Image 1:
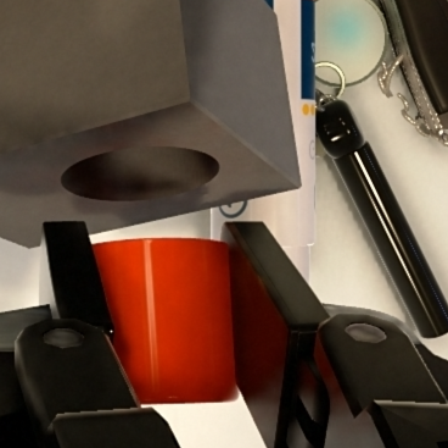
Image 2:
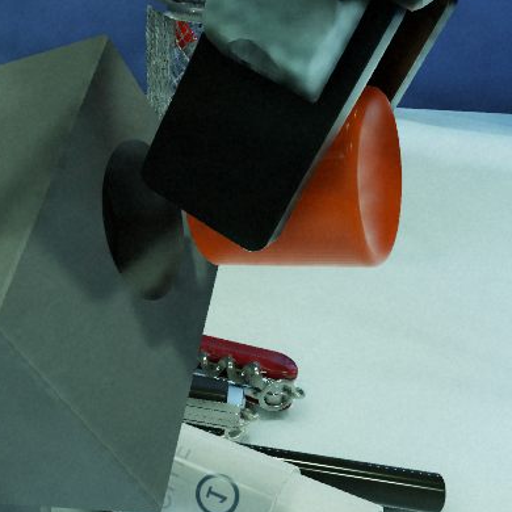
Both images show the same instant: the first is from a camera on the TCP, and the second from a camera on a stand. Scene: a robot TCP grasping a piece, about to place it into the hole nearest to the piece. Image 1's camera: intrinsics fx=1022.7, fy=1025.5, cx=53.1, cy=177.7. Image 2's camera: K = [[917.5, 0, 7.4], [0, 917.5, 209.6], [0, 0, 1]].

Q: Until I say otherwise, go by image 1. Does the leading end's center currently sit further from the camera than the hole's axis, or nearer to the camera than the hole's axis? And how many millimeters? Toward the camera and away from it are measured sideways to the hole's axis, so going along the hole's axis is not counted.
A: nearer, 4 mm

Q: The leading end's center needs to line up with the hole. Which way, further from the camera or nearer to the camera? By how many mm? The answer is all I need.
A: further, 4 mm

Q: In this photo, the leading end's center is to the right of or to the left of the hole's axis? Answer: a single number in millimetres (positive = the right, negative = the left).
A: 1

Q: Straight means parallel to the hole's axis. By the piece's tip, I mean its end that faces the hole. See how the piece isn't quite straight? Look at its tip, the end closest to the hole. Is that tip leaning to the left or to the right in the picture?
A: Right

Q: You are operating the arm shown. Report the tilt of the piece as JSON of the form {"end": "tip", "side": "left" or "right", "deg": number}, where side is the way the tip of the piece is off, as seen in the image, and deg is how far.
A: {"end": "tip", "side": "right", "deg": 3}

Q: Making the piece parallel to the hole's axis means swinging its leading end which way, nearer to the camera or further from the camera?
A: further

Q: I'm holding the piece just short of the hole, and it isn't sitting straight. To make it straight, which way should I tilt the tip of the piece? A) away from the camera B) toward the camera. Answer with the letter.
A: A
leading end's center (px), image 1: [149, 249]
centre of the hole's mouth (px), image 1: [139, 175]
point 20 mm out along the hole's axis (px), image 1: [149, 286]
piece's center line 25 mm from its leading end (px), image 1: [156, 402]
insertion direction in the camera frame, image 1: [-0.06, -0.94, 0.34]
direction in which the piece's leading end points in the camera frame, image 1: [-0.03, -0.98, 0.21]
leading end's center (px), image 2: [218, 181]
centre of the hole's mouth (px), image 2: [145, 219]
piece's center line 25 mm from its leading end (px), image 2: [379, 177]
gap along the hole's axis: 15 mm
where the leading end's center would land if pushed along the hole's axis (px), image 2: [139, 194]
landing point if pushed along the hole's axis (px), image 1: [142, 167]
